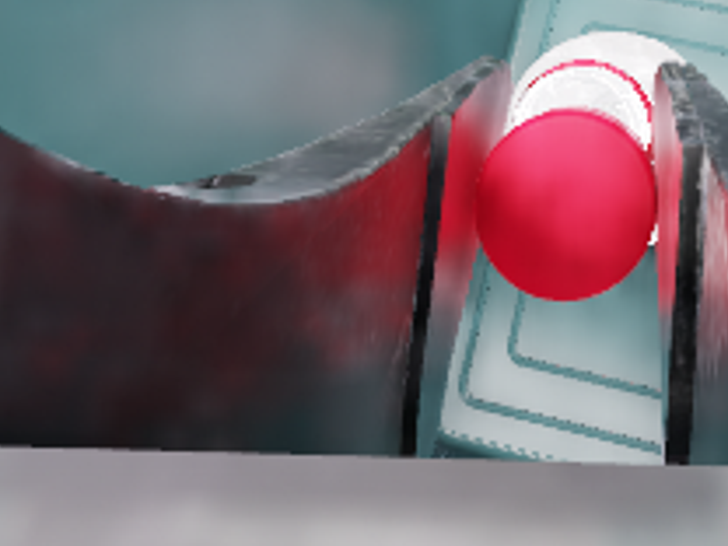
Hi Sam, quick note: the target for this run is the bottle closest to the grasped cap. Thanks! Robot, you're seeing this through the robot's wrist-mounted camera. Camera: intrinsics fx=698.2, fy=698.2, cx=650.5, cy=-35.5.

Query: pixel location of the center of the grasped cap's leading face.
(573, 192)
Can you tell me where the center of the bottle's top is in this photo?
(573, 131)
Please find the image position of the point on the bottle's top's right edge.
(637, 131)
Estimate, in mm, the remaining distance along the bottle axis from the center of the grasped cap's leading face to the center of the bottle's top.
Can't tell exactly when looking along the axis: probably 0 to 11 mm. A side view would settle it.
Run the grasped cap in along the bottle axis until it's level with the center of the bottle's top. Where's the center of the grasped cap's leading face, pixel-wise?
(576, 191)
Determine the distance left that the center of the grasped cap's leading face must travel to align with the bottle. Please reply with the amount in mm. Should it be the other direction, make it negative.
0.8
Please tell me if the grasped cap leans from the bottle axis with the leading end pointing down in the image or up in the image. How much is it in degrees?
up, 5°
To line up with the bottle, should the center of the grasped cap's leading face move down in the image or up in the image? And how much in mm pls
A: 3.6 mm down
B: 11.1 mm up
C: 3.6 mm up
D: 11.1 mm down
B
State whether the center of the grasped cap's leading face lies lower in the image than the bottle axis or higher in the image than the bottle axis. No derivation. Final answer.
lower
